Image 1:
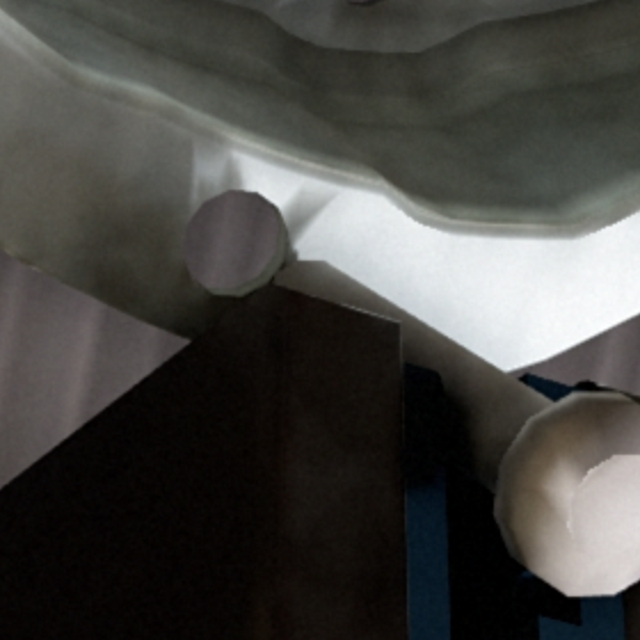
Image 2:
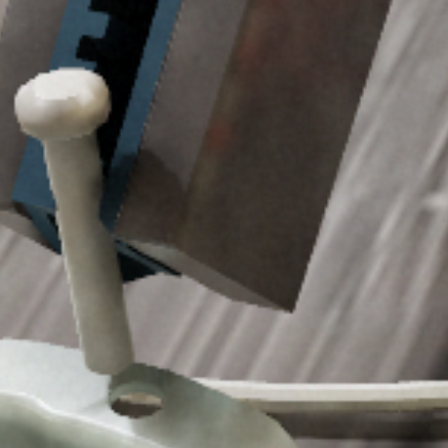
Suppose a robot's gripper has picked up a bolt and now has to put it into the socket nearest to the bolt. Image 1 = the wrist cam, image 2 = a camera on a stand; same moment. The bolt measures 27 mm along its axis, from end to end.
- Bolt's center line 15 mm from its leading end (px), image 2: (83, 215)

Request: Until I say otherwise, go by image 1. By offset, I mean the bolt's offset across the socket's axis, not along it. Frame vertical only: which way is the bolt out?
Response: Toward the bottom

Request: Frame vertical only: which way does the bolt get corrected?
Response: Toward the top
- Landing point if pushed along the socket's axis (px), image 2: (111, 380)
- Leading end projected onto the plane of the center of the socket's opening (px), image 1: (287, 291)
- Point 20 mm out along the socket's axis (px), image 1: (400, 384)
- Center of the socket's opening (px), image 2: (137, 399)
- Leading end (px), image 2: (110, 364)

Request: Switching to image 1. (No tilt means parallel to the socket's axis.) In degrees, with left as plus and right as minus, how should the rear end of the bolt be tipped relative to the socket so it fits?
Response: +5°
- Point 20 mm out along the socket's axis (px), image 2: (124, 199)

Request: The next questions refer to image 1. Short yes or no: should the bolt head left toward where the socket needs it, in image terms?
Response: Yes

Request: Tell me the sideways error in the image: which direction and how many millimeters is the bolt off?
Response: Right, 2 mm
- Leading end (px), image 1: (300, 302)
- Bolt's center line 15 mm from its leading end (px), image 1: (459, 406)
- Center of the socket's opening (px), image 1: (234, 243)
